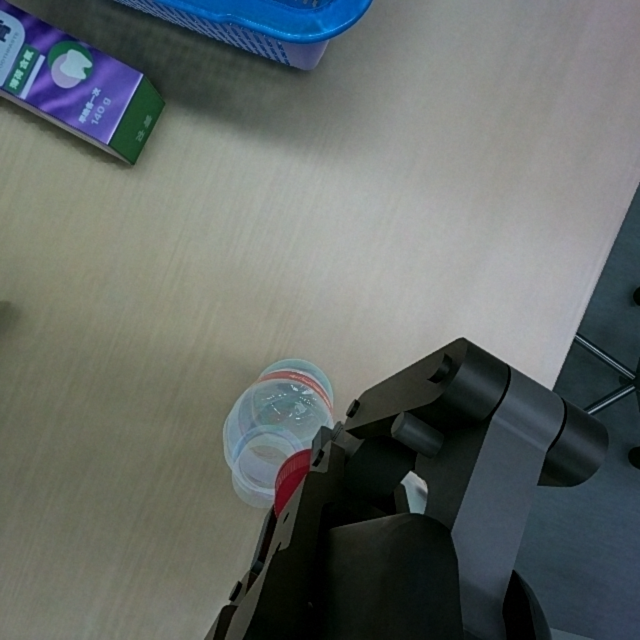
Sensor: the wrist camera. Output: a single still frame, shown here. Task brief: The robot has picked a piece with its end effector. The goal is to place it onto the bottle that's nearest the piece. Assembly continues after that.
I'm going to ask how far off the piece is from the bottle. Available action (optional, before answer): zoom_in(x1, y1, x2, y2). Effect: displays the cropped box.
zoom_in(170, 330, 410, 570)
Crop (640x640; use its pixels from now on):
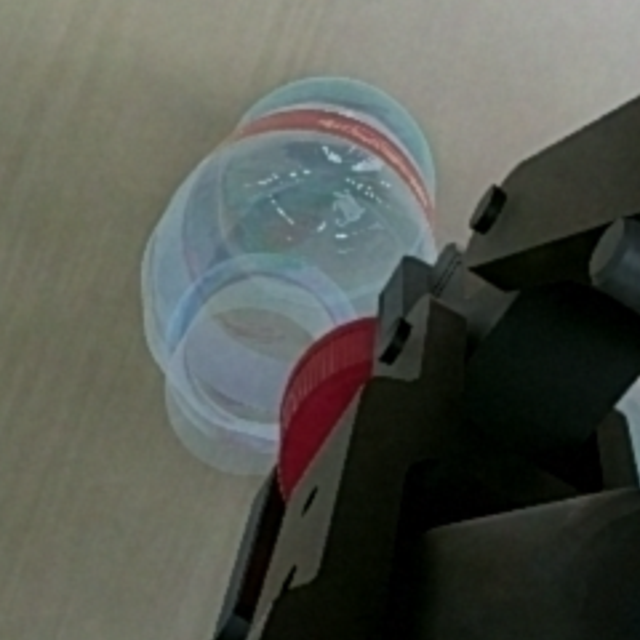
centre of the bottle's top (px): [263, 354]
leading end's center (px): [383, 415]
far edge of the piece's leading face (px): [360, 513]
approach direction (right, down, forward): [0.01, -0.02, 1.00]
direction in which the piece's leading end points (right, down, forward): [-0.06, -0.06, 1.00]
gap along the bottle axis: 20.6 mm
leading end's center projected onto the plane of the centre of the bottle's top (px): [387, 360]
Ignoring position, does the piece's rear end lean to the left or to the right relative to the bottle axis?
right
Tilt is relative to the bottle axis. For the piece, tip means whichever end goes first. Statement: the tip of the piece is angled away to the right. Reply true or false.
false
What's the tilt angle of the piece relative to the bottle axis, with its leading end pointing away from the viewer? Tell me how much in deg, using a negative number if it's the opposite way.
-1
